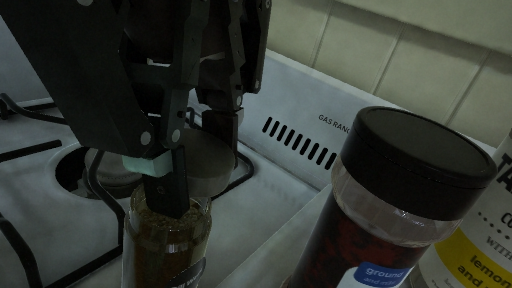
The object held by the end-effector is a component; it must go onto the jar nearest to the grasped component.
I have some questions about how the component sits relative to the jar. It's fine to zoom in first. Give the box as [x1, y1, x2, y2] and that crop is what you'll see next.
[80, 100, 250, 270]
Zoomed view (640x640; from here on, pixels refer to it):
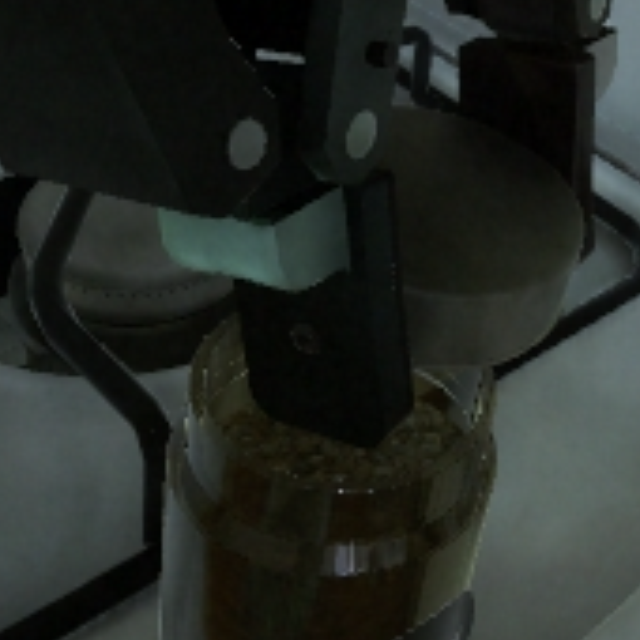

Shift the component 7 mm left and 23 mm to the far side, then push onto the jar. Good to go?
Not yet. That move goes the wrong way. Swing the component's upper end 4° left and 2° to the far side, pivoting on its leading end. Shift the component 7 mm left and 23 mm to the near side. Then guide it straight on.

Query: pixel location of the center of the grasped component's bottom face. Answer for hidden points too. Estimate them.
[415, 263]

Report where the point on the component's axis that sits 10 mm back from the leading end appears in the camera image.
[429, 210]

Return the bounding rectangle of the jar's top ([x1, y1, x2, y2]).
[188, 284, 495, 490]

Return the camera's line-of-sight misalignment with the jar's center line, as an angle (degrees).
48°

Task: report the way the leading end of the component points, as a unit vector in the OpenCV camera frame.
[-0.31, 0.80, 0.51]

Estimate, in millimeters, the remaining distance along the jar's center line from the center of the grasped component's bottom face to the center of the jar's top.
3 mm

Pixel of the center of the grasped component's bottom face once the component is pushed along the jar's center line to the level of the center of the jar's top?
[413, 279]
